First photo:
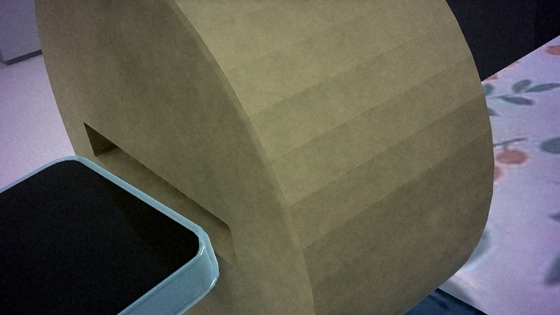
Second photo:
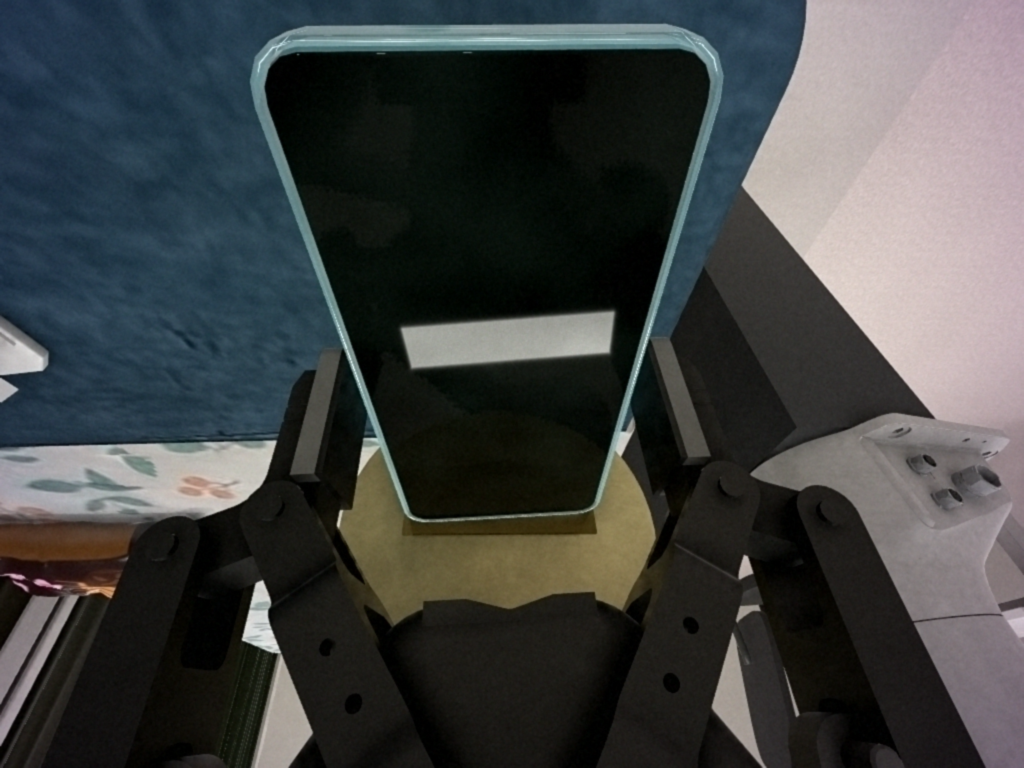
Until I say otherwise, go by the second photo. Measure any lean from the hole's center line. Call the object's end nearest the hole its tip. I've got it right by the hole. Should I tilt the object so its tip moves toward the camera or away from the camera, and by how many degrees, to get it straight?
Tip away from the camera, 3.7°
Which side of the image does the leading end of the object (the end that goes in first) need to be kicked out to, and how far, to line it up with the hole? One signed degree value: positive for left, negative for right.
4.7°
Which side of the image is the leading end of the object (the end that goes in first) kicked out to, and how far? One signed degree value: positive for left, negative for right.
-4.7°
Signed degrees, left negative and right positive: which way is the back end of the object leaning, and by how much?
-4.7°
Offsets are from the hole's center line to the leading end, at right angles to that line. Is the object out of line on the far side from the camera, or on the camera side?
On the far side from the camera, 4.2 mm.
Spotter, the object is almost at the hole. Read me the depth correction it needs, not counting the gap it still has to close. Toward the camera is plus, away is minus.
+4.2 mm
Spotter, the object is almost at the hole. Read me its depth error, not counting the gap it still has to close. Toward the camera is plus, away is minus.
-4.2 mm
